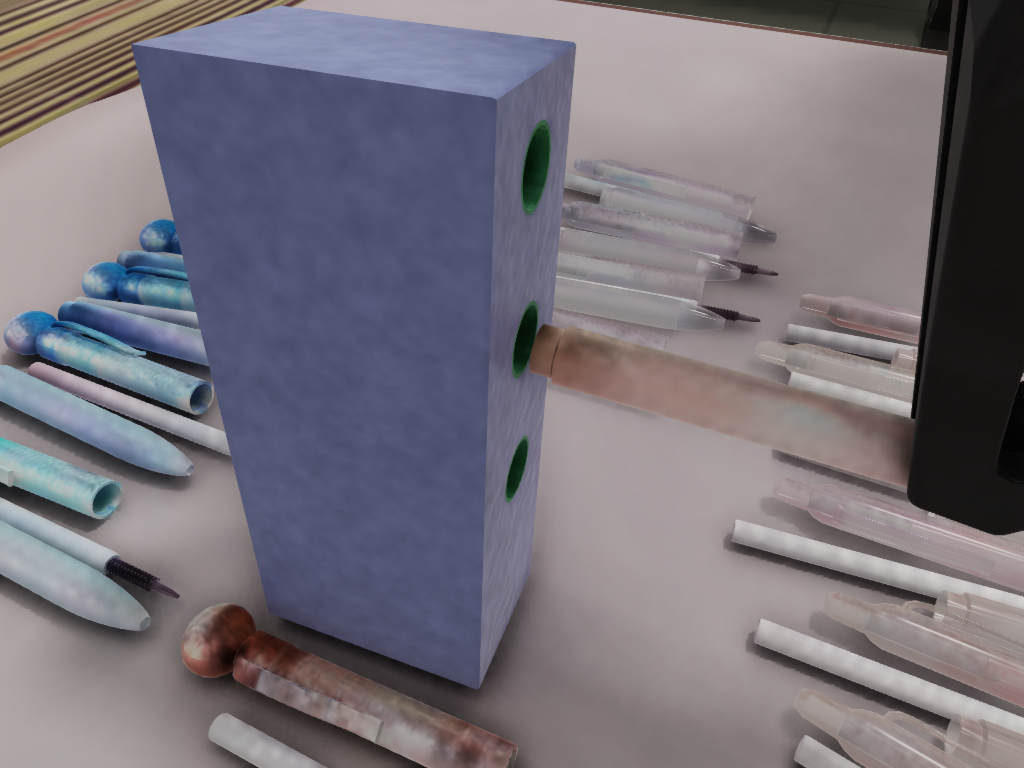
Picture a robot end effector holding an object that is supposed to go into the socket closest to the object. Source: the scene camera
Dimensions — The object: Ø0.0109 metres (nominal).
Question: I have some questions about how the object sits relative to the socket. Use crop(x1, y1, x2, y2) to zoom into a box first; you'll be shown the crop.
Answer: crop(490, 190, 770, 470)
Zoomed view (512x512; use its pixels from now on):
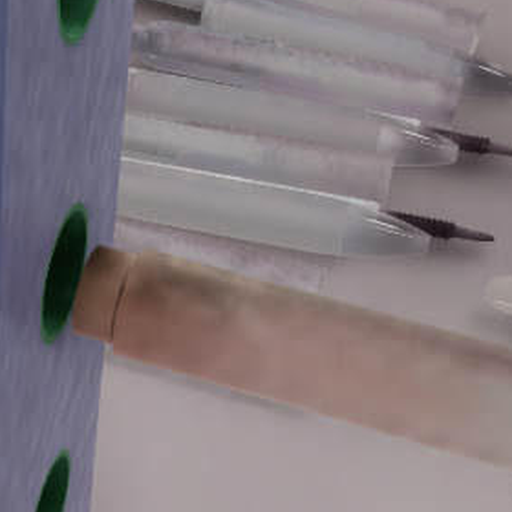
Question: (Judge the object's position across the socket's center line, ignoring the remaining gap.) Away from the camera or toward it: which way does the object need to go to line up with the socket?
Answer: toward
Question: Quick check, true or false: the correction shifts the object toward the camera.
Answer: True
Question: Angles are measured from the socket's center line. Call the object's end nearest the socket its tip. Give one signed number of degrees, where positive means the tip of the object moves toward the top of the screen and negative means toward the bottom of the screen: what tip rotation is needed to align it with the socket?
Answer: -2
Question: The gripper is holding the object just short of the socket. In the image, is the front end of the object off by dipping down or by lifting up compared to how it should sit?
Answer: up
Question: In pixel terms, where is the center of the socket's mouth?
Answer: [65, 273]
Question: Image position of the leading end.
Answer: [88, 289]
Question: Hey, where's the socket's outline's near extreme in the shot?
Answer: [48, 269]
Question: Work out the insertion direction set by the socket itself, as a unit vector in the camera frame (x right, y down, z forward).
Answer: [-0.94, -0.24, 0.25]
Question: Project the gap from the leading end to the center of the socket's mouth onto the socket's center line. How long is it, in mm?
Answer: 1.8 mm
